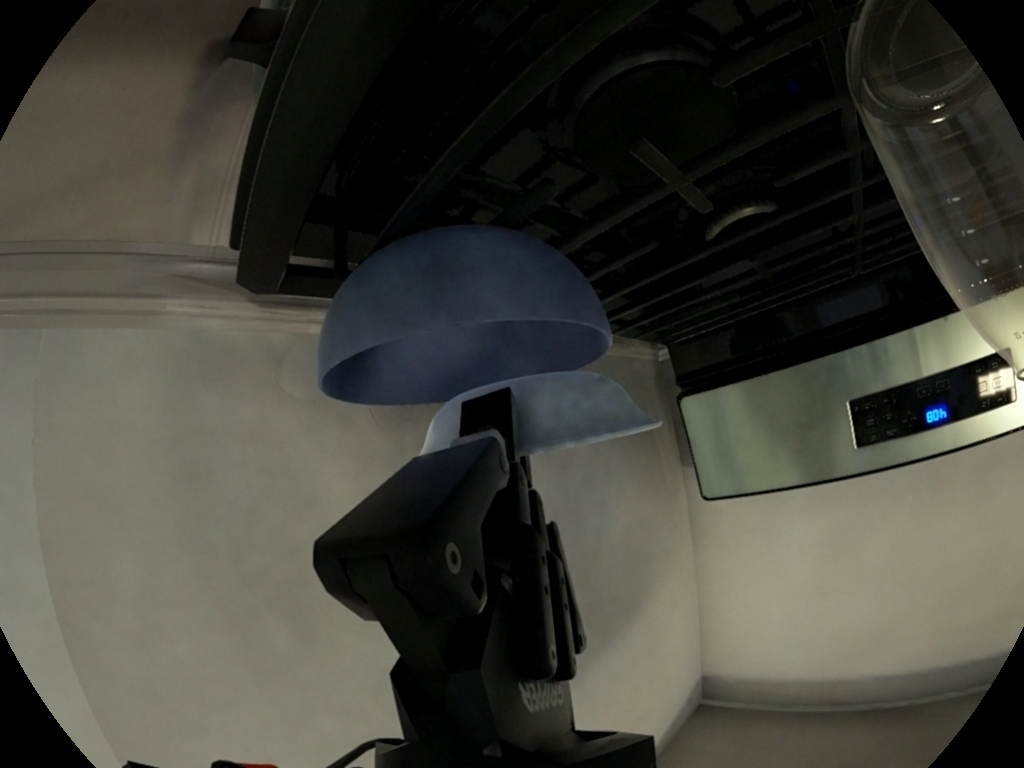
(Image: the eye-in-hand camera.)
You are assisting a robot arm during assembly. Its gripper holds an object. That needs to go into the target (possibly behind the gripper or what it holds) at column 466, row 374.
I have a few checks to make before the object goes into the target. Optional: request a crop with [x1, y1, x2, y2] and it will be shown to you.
[160, 120, 790, 750]
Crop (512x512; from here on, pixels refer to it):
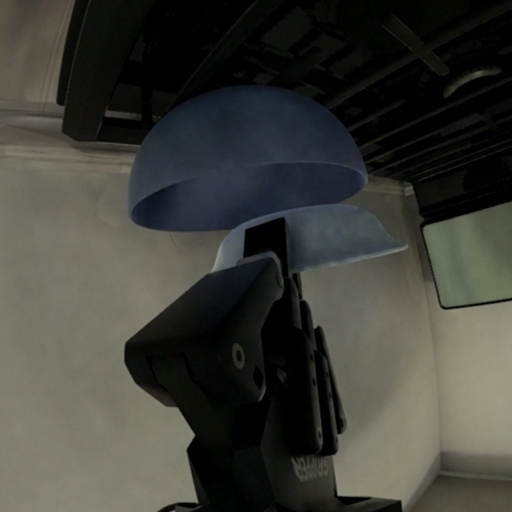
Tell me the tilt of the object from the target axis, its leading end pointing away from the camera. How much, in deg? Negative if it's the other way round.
-2
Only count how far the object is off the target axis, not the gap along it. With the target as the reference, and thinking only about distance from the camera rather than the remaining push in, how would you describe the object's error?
Closer to the camera than the target
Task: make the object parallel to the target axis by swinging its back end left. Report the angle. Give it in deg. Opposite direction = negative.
0
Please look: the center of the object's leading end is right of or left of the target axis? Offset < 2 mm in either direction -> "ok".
right
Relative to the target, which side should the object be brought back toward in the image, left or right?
Left
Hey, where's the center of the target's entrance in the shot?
(249, 206)
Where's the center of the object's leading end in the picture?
(295, 216)
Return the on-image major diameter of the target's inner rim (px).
236 px
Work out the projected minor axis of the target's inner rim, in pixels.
59 px
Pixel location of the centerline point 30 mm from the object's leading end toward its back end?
(303, 260)
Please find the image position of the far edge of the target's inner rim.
(257, 224)
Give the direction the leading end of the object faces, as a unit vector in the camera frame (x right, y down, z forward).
[-0.17, -0.97, 0.15]
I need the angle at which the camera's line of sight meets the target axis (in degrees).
77 deg
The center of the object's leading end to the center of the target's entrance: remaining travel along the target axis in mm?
14 mm
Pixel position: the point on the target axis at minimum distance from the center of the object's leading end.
(252, 226)
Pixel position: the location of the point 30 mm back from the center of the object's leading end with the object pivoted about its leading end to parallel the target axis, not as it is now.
(303, 260)
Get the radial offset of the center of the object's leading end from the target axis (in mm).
32 mm
